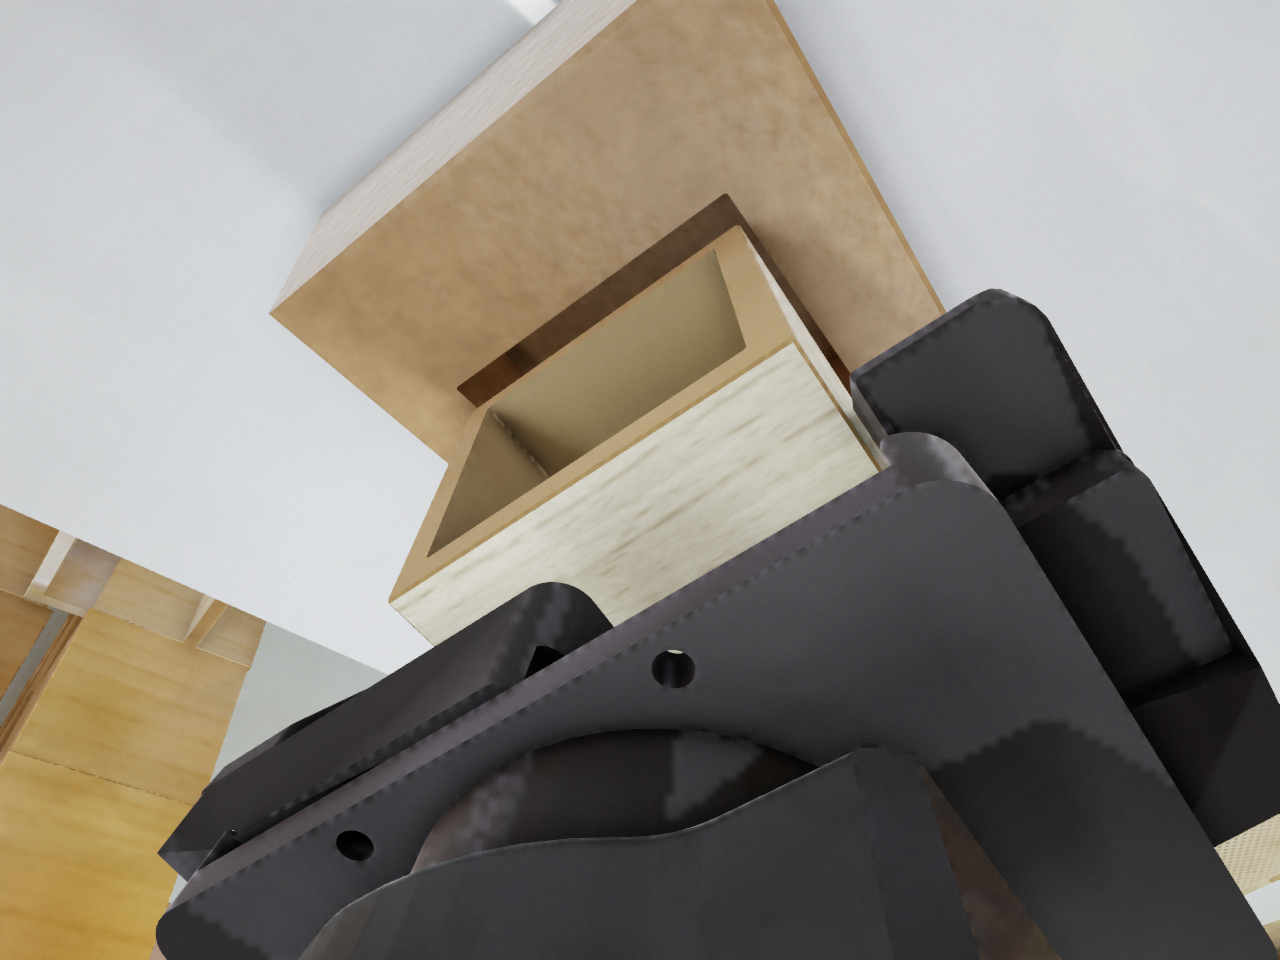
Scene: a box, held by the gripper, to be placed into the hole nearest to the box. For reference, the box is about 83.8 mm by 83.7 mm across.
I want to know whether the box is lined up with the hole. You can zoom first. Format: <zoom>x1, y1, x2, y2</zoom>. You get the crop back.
<zoom>260, 0, 1020, 760</zoom>
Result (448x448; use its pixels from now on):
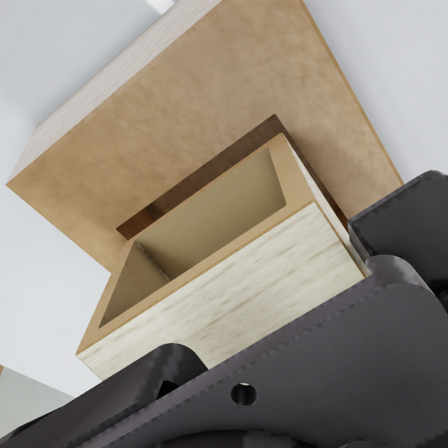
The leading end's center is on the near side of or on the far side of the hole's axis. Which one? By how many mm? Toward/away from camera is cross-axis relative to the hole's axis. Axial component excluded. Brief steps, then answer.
Leading end at (253,262), hole at (246,239)
Gap along the axis ≈ 13.0 mm
Pushed straight in, it lands at (250,245)
Its miss has a component of 6.8 px to the far side
Scale that way ≈ 1.7 px/mm
Offset = 6.8 / 1.7 = 4.0 mm
So: far side, 4.0 mm
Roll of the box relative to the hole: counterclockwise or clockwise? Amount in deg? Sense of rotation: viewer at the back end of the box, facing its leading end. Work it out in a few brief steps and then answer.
Across its leading end, its midline runs from (181,308) to (333,211)
Matched to the hole, that would run from (182,309) to (333,210)
So it's rolled about 1° clockwise
So: clockwise, 1 degree
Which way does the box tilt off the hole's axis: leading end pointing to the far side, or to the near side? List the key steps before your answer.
Leading end at (253,262)
50 mm back along its center line: (260,321)
If it were straight, that would be at (270,342)
The difference has a component of 20.0 px to the near side
At about 1.85 px/mm, that's 20.0 / 1.85 = 10.8 mm
Its back end leans asin(10.8 / 50) = 12° that way, so its leading end points to the far side
So: far side
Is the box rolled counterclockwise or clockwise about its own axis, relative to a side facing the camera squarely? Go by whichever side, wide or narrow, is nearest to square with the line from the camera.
counterclockwise
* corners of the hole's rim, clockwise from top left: (115,228), (274,113), (368,249), (226,330)
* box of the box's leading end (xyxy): [124, 131, 378, 364]
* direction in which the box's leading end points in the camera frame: [0.00, -0.47, 0.88]
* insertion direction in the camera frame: [-0.08, -0.64, 0.76]
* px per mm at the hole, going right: 2.1
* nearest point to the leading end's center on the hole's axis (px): (250,256)
